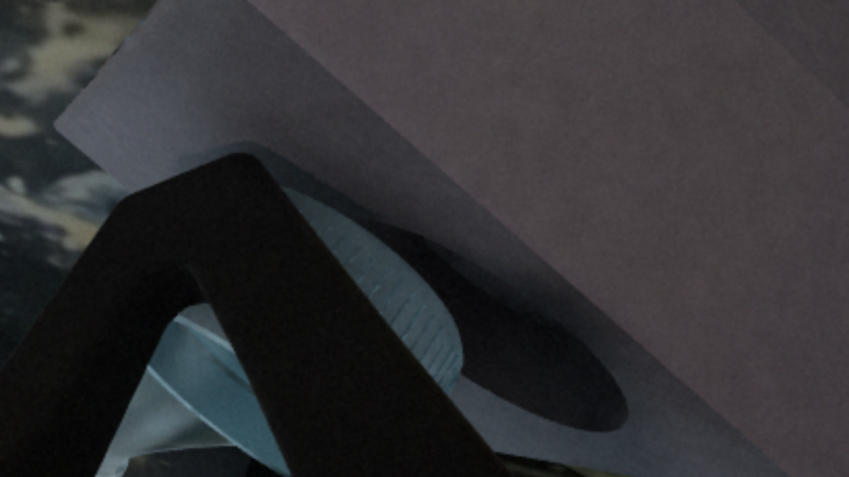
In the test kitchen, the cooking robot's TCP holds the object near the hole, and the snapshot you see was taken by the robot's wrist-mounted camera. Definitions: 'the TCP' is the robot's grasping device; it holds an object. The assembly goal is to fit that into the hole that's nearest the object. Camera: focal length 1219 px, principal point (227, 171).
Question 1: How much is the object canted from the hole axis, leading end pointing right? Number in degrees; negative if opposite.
-1
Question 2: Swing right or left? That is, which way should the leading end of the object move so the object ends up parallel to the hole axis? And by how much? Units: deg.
Right, 1 degree
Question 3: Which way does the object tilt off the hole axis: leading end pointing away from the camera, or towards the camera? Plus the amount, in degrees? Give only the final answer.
Away, 6 degrees
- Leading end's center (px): (334, 277)
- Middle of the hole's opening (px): (470, 327)
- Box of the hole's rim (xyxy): [330, 218, 627, 432]
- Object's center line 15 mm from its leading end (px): (248, 398)
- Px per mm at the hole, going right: 10.4
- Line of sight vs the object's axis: 69 degrees
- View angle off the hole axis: 73 degrees
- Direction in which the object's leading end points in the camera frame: [0.58, -0.73, 0.37]
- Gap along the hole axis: 4.1 mm
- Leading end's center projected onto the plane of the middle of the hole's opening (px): (358, 245)
